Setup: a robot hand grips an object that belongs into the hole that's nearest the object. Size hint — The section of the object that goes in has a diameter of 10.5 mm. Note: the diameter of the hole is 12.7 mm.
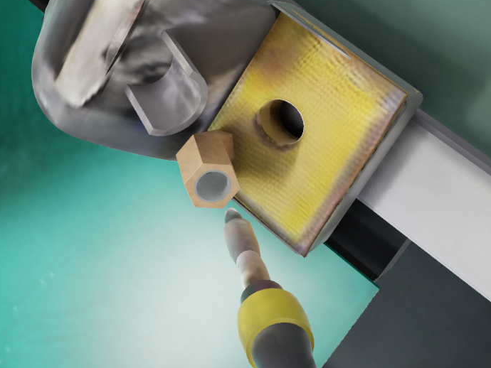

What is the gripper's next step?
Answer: Tilt the object's back end 5 degrees away from the viewer, pivoting on its leading end. Shift the object 3.1 mm to the left. Then guide it straight in.

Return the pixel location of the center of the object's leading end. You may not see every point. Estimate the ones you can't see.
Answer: (230, 210)

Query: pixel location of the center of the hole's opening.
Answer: (212, 186)

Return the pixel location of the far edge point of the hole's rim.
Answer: (217, 199)

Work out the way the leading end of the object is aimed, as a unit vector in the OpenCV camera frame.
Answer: [-0.13, -0.35, 0.93]

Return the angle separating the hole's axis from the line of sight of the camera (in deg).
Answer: 31 degrees

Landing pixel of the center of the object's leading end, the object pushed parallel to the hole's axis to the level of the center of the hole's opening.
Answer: (220, 183)

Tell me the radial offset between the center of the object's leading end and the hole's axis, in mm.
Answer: 3.1 mm
